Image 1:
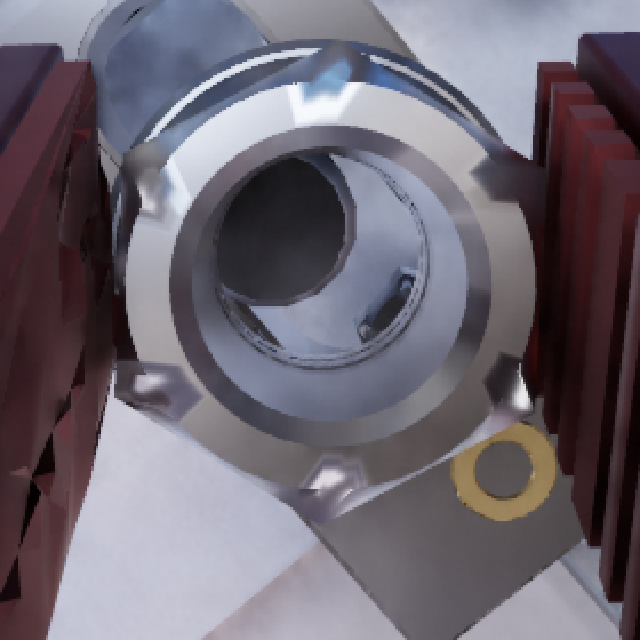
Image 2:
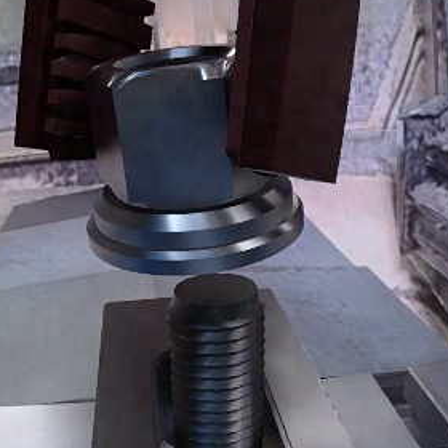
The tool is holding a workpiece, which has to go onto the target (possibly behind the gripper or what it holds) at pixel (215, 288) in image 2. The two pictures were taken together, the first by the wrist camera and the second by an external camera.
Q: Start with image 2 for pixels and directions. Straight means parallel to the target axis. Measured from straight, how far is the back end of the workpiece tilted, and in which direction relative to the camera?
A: 5.6°, toward the camera
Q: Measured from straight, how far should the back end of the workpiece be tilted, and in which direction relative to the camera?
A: 5.6°, away from the camera
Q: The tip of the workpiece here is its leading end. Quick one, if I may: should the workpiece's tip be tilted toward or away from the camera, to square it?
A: Toward
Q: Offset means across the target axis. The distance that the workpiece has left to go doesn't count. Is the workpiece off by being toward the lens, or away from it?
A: Away from the lens, 2.5 mm.
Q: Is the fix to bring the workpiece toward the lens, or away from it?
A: Toward the lens, 2.5 mm.
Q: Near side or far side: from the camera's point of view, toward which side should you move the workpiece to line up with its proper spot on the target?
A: Near side
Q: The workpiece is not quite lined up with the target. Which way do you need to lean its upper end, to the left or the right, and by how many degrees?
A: To the right, 2.0°
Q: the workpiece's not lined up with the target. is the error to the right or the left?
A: to the left
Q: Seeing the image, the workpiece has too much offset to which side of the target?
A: The left
